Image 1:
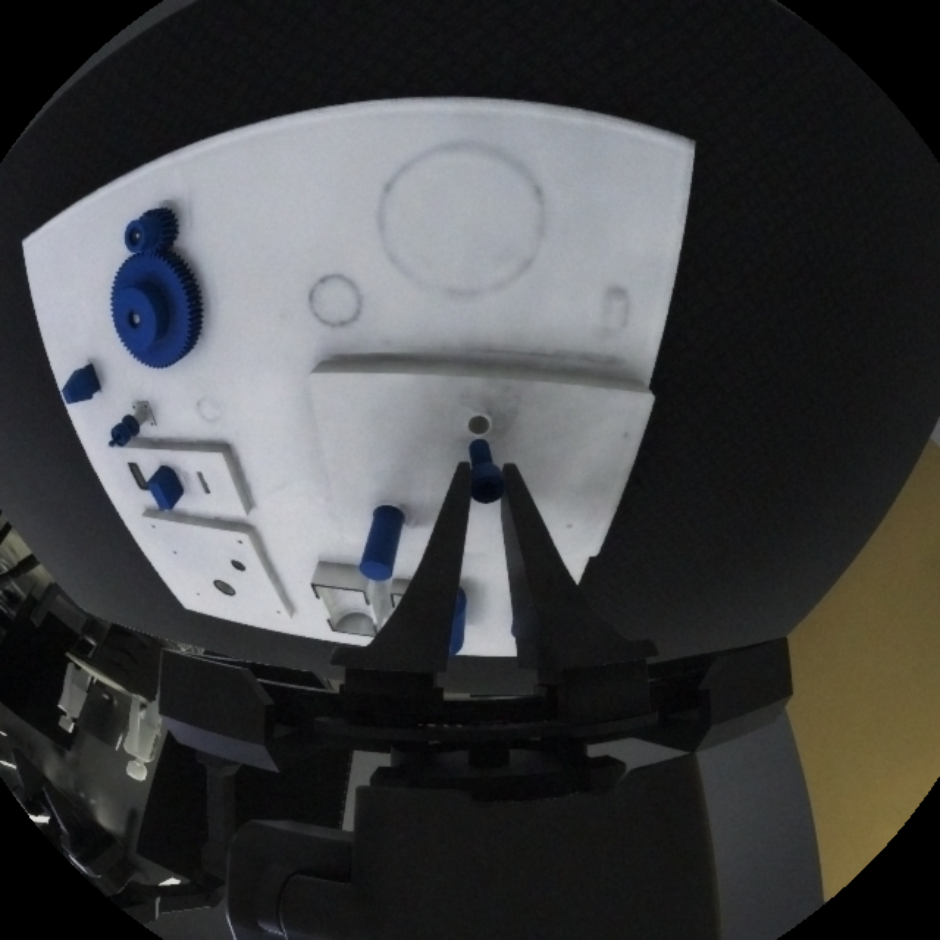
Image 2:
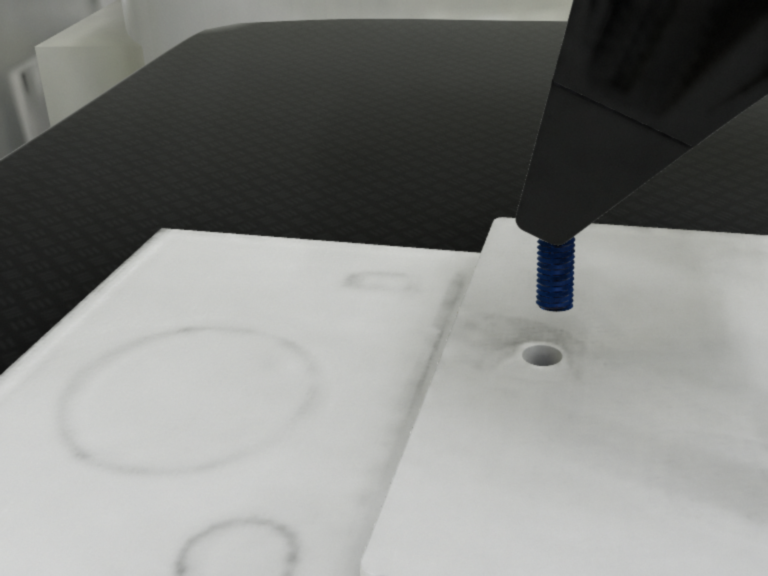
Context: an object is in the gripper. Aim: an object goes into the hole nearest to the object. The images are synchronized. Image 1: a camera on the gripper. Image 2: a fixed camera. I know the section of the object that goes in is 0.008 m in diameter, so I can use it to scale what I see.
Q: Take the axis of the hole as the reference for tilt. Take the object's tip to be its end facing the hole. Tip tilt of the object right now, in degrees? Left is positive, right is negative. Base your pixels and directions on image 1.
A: +7°

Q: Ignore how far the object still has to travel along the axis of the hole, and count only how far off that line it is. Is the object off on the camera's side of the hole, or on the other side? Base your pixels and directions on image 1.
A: the other side
